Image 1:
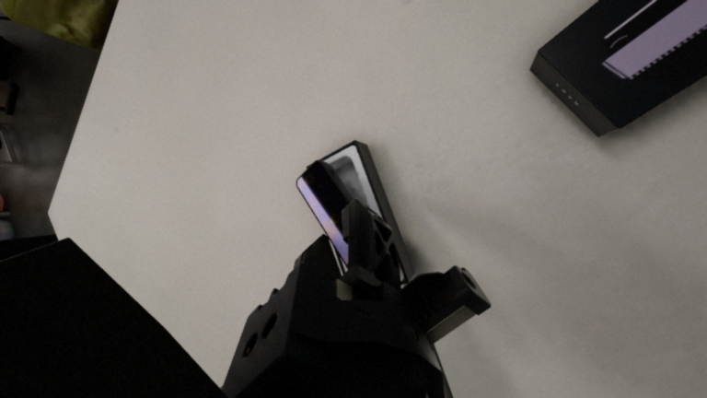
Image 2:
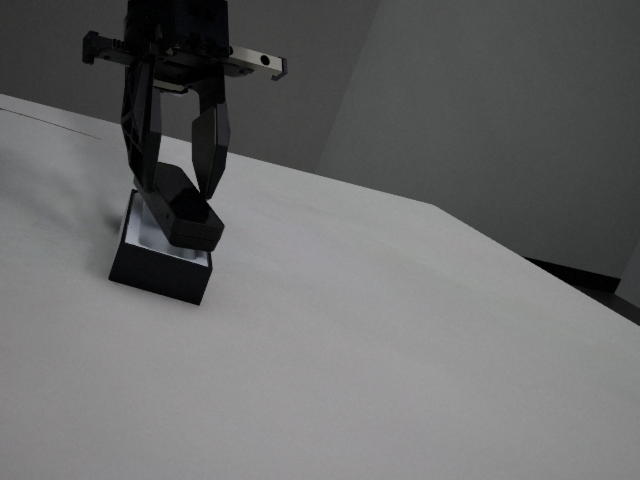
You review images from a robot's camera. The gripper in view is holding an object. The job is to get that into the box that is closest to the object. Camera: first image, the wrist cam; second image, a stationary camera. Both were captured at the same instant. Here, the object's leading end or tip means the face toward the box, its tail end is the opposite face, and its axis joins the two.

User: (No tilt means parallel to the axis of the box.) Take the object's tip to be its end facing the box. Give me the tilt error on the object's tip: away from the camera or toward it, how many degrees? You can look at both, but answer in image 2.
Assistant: Away from the camera, 4°
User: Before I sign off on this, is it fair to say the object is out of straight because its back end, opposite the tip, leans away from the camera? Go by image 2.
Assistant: No
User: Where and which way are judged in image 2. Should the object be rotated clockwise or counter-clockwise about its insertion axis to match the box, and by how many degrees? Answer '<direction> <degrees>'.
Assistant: clockwise 18
